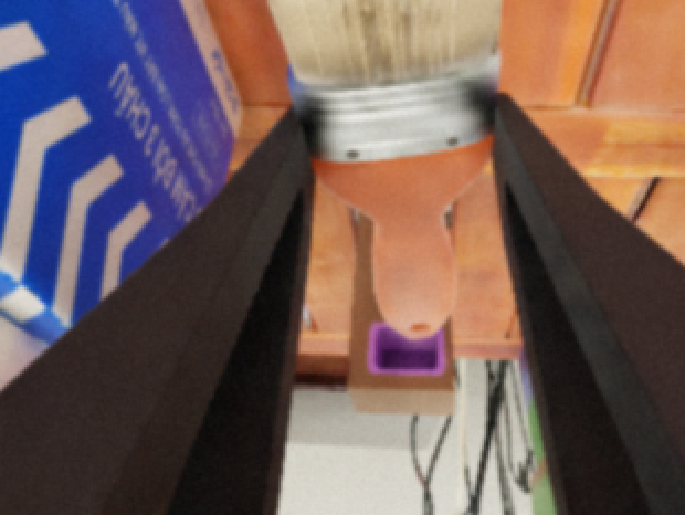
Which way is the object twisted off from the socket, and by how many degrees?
Counterclockwise, 7°
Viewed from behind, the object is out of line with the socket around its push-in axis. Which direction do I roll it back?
Clockwise
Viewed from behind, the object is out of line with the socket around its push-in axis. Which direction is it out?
Counterclockwise
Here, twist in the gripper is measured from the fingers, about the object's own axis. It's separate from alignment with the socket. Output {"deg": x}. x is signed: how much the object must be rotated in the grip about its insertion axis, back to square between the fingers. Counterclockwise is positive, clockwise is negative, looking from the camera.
{"deg": -5}
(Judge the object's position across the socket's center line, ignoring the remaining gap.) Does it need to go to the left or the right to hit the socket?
left
